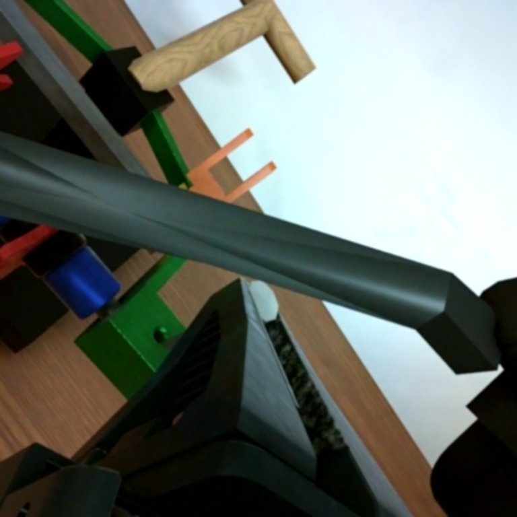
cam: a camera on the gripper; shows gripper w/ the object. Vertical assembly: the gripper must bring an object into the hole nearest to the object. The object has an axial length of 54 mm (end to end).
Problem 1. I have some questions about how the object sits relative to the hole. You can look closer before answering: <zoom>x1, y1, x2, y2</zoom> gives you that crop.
<zoom>100, 320, 200, 420</zoom>
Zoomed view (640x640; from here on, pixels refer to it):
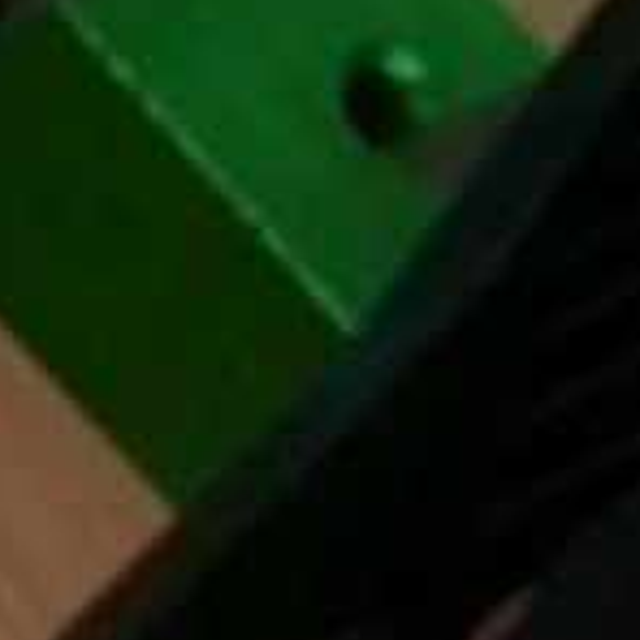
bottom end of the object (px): (410, 174)
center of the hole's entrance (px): (386, 100)
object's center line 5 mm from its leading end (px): (460, 150)
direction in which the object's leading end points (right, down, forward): [-0.73, 0.40, 0.56]
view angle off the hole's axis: 42 degrees
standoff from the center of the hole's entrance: 8.1 mm
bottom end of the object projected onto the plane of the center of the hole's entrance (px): (330, 210)
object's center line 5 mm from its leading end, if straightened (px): (461, 150)
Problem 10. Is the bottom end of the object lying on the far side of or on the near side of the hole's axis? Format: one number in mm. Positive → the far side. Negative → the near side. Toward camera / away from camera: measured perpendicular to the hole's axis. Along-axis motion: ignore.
-8.0
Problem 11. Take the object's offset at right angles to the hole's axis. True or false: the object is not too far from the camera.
True
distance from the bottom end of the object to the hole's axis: 9.4 mm
